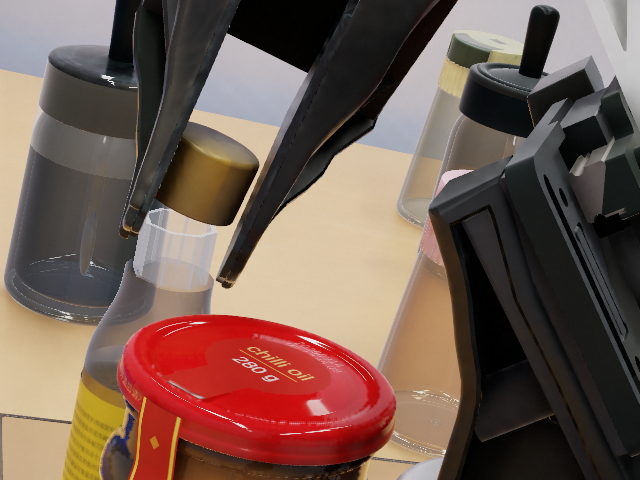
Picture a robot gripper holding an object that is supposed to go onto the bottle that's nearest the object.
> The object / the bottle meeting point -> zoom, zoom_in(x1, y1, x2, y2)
zoom_in(100, 140, 250, 290)
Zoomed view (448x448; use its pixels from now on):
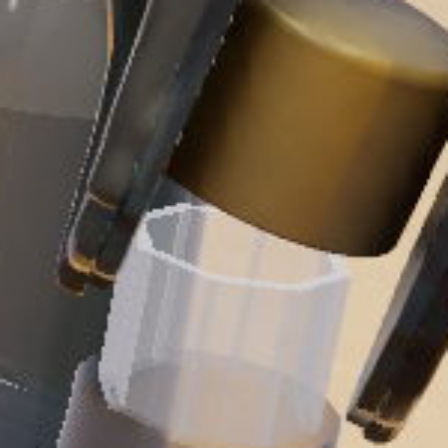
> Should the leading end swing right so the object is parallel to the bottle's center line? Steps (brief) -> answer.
Leading end at [262, 186]
10 mm back along its center line: [307, 92]
If it were straight, that would be at [283, 85]
The difference has a component of 24.9 px right
At about 10.92 px/mm, that's 24.9 / 10.92 = 2.3 mm
Its upper end leans asin(2.3 / 10) = 13° that way, so its leading end points left
Final answer: Yes
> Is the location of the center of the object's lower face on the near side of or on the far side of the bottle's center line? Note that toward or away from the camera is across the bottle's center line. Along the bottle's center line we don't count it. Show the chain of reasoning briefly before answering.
Leading end at [262, 186], bottle at [239, 246]
Gap along the axis ≈ 3.8 mm
Pushed straight on, it lands at [255, 224]
Its miss has a component of 24.4 px to the far side
Scale that way ≈ 3.53 px/mm
Offset = 24.4 / 3.53 = 6.9 mm
Final answer: Far side
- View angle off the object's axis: 74 deg
